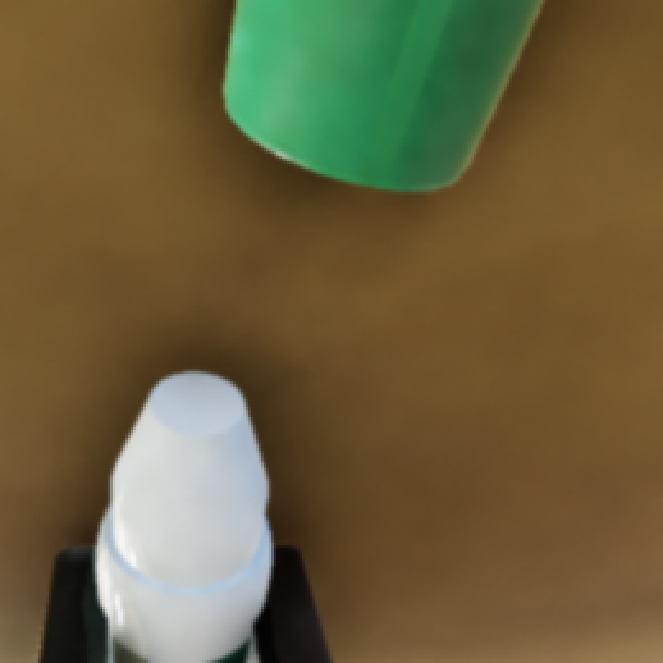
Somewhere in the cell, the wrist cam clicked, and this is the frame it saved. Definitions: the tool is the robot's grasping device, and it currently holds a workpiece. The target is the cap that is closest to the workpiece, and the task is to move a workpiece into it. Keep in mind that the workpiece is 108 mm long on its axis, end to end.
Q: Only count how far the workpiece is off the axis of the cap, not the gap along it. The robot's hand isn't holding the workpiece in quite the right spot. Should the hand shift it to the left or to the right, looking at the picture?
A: It should shift it to the right.
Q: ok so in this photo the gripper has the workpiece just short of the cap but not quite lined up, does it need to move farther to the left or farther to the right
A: farther to the right
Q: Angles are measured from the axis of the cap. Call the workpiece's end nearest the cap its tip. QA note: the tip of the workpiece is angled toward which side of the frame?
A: Left
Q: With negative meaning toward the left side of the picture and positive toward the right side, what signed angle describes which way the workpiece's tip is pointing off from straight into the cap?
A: -8.0°
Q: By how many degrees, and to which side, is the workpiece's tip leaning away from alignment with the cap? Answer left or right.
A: 8.0 degrees, left
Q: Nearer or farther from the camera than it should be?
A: farther
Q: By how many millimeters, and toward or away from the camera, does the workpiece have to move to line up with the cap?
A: 0.8 mm toward the camera.
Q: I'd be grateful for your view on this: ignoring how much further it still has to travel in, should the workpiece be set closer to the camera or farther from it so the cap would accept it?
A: closer
